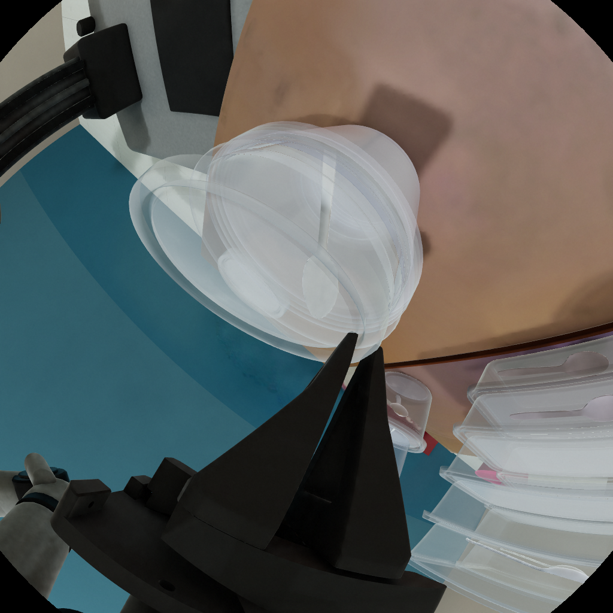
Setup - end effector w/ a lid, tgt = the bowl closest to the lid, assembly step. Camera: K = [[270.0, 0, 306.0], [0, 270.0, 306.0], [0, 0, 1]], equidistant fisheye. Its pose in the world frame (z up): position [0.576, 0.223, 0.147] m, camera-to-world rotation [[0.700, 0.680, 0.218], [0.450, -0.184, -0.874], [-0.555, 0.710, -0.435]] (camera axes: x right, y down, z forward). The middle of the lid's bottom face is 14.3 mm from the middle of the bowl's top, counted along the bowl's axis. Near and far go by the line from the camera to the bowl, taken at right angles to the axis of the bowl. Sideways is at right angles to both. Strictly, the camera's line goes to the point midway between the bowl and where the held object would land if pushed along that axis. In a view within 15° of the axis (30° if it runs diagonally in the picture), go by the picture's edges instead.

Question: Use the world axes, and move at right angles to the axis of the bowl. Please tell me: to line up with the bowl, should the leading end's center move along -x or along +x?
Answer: +x

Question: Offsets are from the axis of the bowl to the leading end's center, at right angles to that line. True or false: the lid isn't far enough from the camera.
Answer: True

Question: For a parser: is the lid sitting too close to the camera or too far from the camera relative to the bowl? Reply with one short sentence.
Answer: It is too close to the camera.

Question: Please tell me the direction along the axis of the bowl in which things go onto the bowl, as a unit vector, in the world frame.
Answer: [0.00, 0.00, -1.00]

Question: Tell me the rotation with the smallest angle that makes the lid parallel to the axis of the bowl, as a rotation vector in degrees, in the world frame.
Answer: [0, -9, 0]

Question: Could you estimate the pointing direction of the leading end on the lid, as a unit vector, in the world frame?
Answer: [-0.16, -0.01, -0.99]

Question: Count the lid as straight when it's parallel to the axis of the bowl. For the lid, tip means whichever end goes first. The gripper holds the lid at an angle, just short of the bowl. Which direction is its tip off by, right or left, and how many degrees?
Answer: Left, 9 degrees

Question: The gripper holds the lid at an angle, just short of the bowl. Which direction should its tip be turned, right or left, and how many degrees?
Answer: Right, 9 degrees

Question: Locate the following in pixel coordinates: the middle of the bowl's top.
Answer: (275, 266)

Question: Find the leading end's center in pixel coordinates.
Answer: (247, 278)

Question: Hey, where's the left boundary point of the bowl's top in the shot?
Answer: (187, 183)

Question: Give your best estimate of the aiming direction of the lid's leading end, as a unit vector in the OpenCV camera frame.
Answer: [0.43, -0.81, 0.40]

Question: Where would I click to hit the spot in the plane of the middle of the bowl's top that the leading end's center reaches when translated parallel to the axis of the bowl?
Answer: (268, 257)
